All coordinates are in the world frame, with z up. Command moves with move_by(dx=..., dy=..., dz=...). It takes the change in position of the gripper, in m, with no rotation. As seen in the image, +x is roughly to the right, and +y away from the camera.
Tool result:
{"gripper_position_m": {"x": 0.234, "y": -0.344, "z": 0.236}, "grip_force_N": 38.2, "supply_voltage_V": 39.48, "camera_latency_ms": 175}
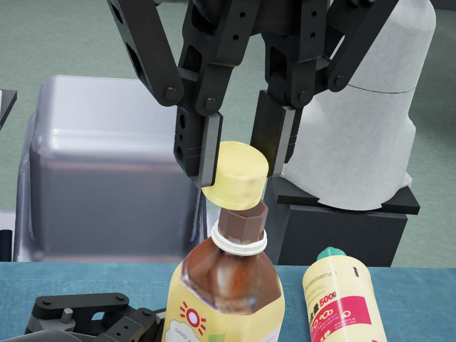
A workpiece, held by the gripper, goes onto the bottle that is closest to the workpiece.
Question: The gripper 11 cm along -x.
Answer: move_by(dx=-0.110, dy=0.000, dz=0.000)

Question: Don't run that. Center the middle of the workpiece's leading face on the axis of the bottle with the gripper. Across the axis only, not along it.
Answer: move_by(dx=0.008, dy=0.017, dz=0.000)
